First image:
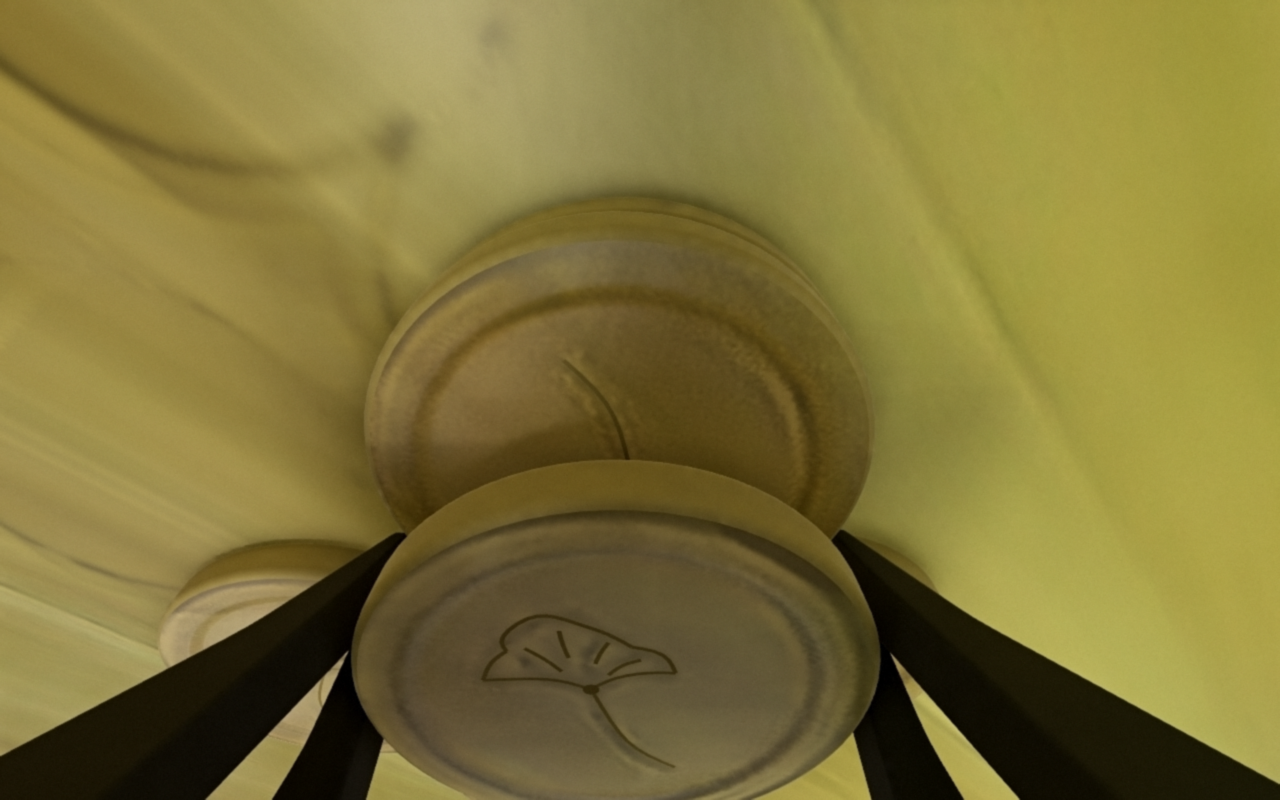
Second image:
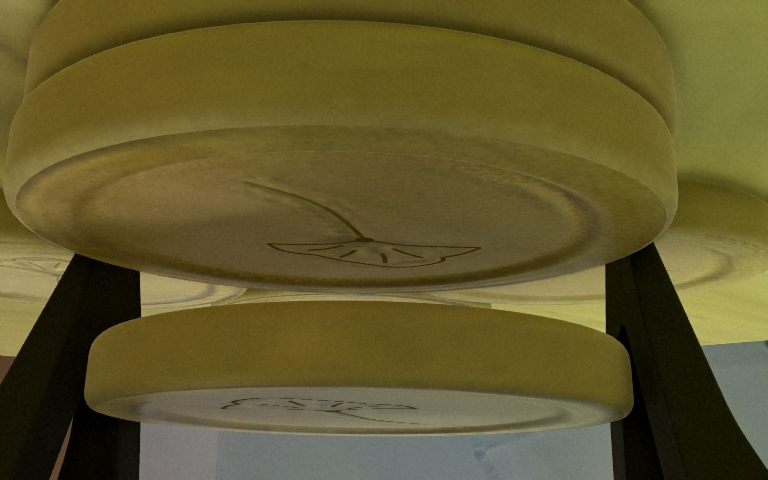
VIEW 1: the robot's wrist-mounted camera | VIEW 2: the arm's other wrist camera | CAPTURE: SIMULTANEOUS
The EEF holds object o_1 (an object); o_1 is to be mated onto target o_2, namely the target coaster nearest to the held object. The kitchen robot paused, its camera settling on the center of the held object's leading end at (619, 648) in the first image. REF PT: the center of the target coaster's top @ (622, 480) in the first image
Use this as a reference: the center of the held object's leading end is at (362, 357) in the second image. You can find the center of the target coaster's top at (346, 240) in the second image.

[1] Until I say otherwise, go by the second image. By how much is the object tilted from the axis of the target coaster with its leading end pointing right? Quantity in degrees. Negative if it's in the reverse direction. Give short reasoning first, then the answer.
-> Leading end at (362, 357)
10 mm back along its center line: (360, 424)
If it were straight, that would be at (361, 424)
The difference has a component of 0.4 px left
At about 6.62 px/mm, that's 0.4 / 6.62 = 0.1 mm
Its tail end leans asin(0.1 / 10) = 1° that way, so its leading end points right
Final answer: 1

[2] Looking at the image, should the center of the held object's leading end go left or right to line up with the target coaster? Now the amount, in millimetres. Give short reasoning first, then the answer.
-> Leading end at (362, 357), target coaster at (346, 240)
Gap along the axis ≈ 12.2 mm
Pushed straight on, it lands at (363, 280)
Its miss has a component of 16.8 px right
Scale that way ≈ 7.03 px/mm
Offset = 16.8 / 7.03 = 2.4 mm
Final answer: left, 2.4 mm

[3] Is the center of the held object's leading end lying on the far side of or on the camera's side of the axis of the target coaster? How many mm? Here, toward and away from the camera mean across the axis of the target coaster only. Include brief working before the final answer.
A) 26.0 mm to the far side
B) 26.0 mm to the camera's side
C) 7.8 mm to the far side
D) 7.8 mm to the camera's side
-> The second image: leading end at (362, 357), target coaster at (346, 240)
The first image: leading end at (619, 648), target coaster at (622, 480)
Let g be the gap along the axis, d the offset away from the second image's camera, and s the offset to the right in the second image
s ≈ 2.4 mm
In the second image it looks 18.1 mm out along the axis: 0.97 g + 0.24 d = 18.1
In the first image it looks 27.6 mm out along the axis: 0.67 g + 0.74 d + 0.06 s = 27.6
Solving: g = 12.2 mm, d = 26.0 mm
Final answer: A

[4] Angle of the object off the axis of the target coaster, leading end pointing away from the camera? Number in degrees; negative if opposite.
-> 4
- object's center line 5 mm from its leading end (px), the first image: (618, 676)
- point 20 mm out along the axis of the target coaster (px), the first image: (619, 586)
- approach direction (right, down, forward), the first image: [-0.01, -0.56, 0.83]
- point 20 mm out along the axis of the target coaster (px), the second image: (343, 401)
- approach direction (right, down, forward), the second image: [0.01, -0.97, 0.24]
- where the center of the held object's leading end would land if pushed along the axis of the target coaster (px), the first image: (620, 586)

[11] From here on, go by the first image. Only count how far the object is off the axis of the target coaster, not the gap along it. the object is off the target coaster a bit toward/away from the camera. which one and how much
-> away, 26.3 mm

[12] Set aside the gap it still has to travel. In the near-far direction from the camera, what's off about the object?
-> It's too far from the camera.
